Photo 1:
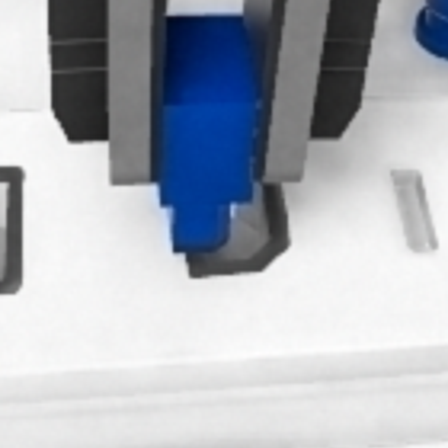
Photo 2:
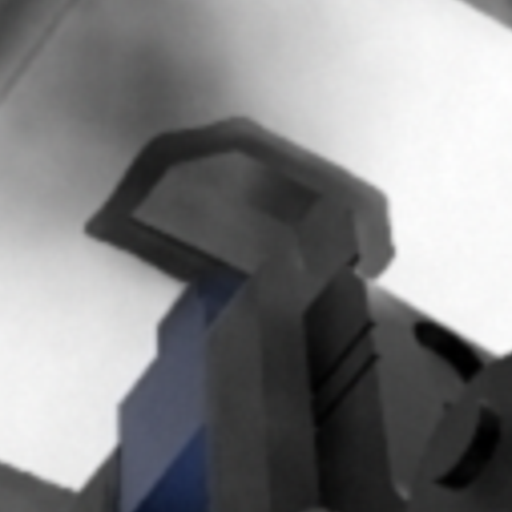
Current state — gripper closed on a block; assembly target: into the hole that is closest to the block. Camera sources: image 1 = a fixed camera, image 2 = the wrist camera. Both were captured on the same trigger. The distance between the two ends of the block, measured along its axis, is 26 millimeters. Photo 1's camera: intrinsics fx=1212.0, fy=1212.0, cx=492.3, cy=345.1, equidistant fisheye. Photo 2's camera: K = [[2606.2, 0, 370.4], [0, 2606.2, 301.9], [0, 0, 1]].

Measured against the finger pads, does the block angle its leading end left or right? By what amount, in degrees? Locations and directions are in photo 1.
0°

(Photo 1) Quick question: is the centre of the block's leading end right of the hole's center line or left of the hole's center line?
left

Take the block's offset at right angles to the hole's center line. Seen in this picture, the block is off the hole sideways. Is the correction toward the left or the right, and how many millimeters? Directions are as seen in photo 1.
Toward the right, 5 mm

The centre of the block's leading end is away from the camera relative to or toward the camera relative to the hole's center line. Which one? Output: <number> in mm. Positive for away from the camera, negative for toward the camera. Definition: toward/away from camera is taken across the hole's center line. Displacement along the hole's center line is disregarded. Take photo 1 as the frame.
-5

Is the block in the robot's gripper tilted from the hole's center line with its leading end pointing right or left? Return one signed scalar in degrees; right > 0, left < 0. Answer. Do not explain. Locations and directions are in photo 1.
-1

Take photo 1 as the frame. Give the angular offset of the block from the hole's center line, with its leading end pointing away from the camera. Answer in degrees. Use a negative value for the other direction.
-8

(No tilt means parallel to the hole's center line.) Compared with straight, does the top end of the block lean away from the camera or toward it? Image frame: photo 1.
away

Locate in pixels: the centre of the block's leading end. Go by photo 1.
[195, 213]

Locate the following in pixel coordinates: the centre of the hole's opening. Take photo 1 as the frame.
[233, 212]

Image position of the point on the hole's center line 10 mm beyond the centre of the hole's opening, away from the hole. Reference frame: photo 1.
[235, 165]

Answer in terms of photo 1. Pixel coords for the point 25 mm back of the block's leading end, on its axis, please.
[204, 64]

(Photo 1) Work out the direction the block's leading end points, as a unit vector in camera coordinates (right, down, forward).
[-0.20, 0.69, 0.70]

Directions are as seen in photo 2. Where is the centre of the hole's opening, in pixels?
[259, 225]

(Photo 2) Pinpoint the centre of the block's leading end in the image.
[269, 337]

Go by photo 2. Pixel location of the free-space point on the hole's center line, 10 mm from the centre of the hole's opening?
[276, 303]

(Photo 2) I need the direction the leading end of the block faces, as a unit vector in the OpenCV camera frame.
[-0.07, -0.54, 0.84]

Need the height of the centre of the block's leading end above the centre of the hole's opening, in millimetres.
5 mm

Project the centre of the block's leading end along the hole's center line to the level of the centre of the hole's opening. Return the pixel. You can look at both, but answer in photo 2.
[261, 297]

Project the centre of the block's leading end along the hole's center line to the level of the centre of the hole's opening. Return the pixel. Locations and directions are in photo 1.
[195, 237]
